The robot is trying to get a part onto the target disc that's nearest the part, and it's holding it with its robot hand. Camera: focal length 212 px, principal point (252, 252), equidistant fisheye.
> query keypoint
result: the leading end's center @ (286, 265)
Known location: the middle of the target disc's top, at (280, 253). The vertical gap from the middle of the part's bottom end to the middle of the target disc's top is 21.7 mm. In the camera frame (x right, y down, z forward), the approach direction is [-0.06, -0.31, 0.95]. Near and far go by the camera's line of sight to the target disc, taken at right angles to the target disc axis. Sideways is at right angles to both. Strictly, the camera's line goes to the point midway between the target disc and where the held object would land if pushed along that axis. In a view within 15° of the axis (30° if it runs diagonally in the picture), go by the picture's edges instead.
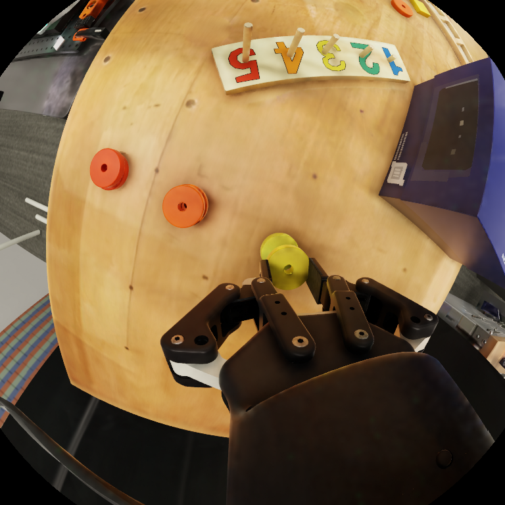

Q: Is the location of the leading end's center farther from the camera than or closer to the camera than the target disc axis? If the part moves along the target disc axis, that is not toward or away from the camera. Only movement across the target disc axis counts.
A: farther
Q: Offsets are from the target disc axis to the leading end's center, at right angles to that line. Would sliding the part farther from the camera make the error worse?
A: Yes
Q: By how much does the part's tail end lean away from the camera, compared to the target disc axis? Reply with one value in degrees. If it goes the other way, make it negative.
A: -5
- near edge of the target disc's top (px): (270, 237)
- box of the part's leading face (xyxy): [264, 244, 307, 286]
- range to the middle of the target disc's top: 19.5 cm
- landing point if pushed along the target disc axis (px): (281, 257)
